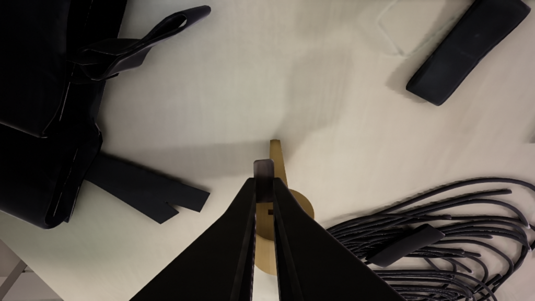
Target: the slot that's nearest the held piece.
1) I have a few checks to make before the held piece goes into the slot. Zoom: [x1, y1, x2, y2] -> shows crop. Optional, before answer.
[190, 130, 320, 260]
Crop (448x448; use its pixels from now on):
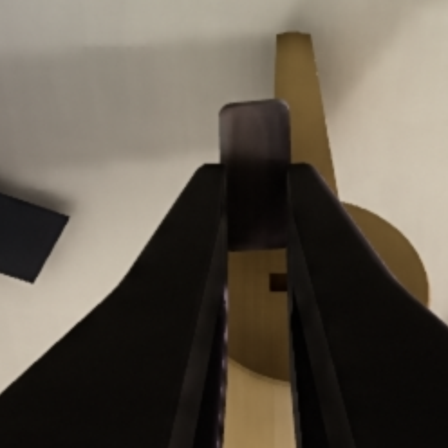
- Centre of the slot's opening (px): (309, 281)
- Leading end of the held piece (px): (256, 247)
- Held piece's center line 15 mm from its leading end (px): (253, 141)
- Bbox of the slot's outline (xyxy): [269, 271, 351, 292]
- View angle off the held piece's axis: 58 deg
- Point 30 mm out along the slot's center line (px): (312, 118)
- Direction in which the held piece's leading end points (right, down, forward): [0.03, 0.93, 0.36]
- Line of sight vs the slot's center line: 40 deg
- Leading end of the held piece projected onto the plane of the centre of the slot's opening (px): (259, 312)
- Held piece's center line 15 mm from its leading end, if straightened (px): (253, 161)
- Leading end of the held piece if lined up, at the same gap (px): (310, 217)
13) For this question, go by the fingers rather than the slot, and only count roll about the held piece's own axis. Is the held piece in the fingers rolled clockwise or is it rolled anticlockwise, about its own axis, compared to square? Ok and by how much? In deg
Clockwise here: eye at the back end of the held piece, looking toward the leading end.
2 deg anticlockwise
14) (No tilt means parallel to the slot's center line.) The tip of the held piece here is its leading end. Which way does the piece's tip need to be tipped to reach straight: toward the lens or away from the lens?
Away from the lens, by 16°.
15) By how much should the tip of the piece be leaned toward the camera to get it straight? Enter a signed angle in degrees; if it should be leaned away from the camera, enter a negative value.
-16°
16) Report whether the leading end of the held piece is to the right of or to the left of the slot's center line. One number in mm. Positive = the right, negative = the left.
-7.0
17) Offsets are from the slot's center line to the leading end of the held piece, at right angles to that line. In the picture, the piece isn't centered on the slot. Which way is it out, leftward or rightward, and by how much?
Leftward, 7.0 mm
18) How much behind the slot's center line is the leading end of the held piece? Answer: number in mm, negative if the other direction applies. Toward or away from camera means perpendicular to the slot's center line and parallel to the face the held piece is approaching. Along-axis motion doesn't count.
-5.2
